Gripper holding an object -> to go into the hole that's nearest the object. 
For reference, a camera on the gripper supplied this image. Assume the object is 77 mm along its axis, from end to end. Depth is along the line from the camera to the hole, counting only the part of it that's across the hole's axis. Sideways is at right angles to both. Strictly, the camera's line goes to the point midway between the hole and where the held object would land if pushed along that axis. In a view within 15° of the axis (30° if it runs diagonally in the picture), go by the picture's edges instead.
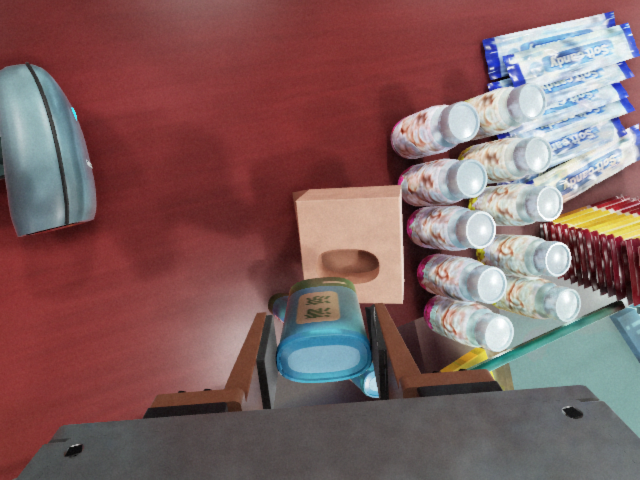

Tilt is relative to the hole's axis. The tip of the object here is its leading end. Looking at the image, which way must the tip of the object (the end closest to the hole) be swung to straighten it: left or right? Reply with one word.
right

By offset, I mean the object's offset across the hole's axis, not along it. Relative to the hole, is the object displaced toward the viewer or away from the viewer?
Away from the viewer

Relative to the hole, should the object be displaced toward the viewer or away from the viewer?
Toward the viewer

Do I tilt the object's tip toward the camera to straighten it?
Yes.

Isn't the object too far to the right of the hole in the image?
No
